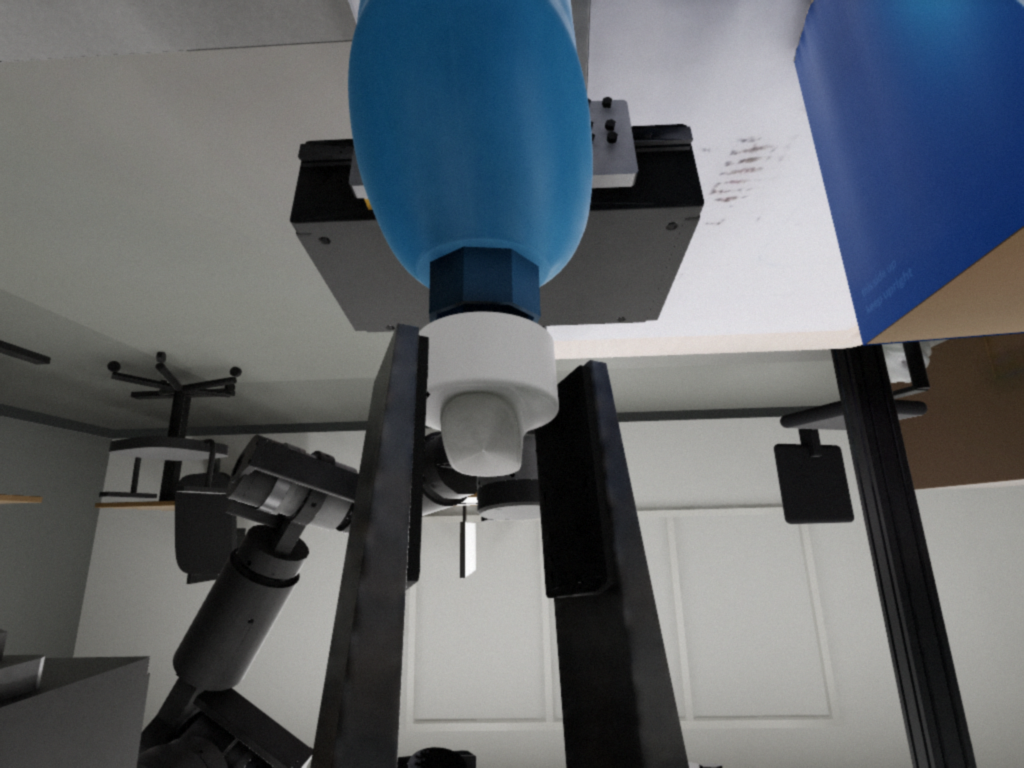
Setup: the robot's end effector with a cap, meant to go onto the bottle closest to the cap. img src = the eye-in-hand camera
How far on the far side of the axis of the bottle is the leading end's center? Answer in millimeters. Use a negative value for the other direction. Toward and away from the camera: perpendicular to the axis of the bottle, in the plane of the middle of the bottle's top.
0.1
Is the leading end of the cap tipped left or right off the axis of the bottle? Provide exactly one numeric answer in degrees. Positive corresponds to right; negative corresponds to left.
1
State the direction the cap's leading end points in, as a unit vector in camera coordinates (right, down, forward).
[-0.01, -0.92, 0.40]
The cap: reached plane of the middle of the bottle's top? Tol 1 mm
no
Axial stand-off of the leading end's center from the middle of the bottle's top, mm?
5.9 mm
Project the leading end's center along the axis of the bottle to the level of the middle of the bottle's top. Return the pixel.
[484, 323]
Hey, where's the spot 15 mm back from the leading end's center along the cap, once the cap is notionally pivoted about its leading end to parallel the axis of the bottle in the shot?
[485, 412]
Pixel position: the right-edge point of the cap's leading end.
[553, 348]
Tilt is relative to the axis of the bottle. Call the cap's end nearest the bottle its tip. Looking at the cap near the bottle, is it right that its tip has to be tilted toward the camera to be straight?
Yes
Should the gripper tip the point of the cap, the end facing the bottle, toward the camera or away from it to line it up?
Toward the camera
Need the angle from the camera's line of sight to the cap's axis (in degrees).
63
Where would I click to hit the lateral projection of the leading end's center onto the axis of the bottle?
[484, 347]
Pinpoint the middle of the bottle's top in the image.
[484, 323]
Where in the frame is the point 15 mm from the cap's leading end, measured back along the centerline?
[484, 409]
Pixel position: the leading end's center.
[484, 347]
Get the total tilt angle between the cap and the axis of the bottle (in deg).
8
